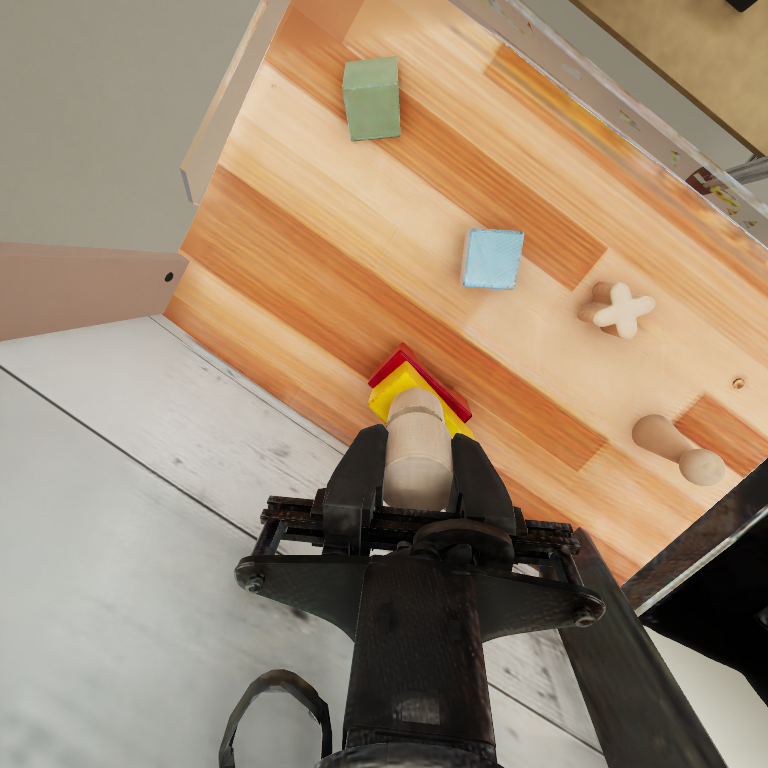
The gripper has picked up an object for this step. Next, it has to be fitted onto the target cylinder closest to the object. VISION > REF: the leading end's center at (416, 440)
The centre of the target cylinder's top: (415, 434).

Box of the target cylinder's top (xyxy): [385, 405, 445, 462]
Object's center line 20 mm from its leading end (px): (417, 470)
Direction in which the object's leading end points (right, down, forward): [0.07, -0.46, 0.89]
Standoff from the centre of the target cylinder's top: 13.0 mm
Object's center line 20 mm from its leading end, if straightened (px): (416, 461)
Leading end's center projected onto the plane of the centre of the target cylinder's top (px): (417, 428)
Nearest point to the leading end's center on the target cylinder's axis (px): (414, 446)

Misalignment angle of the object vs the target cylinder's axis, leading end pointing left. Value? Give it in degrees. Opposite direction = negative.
1

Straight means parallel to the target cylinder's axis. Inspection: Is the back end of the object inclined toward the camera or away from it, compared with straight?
The back end is inclined 11° away from the camera.

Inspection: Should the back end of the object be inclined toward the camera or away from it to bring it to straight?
The back end should be inclined 11° toward the camera.

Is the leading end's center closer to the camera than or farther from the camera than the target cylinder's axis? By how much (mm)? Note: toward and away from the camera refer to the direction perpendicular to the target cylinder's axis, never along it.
2.8 mm closer

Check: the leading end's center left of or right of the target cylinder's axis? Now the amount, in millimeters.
0.8 mm right

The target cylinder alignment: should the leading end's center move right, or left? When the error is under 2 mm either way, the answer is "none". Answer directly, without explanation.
none
